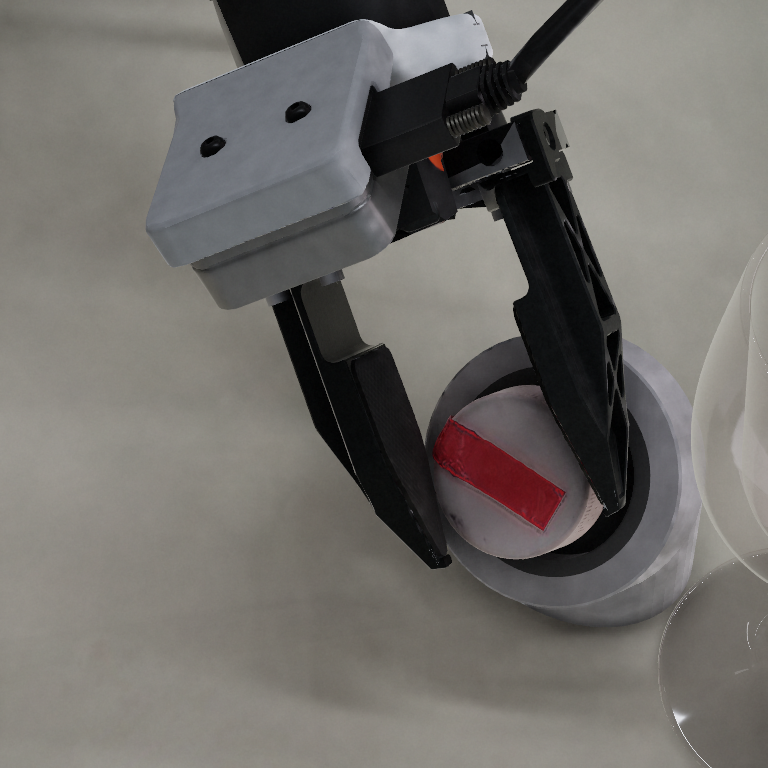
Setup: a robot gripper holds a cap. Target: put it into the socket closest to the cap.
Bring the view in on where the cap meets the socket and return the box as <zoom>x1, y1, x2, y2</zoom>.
<zoom>430, 330, 740, 640</zoom>
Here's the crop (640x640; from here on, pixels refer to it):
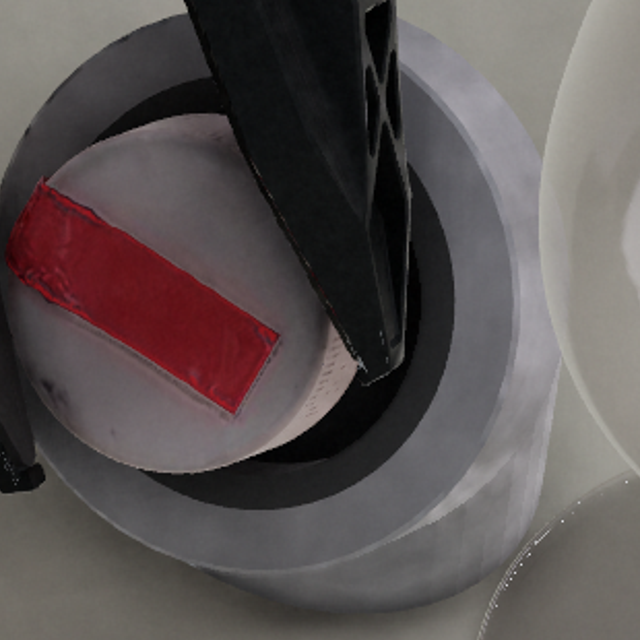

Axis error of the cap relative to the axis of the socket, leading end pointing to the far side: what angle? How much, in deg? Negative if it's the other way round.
0

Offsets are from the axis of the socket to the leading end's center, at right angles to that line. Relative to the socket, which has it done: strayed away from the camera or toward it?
away
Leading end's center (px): (210, 285)
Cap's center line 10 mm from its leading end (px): (178, 297)
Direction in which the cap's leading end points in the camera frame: [0.41, -0.10, 0.91]
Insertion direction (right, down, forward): [0.41, -0.09, 0.91]
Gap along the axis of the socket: 8 mm
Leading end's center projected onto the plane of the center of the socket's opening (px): (235, 278)
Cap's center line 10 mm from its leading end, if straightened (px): (177, 296)
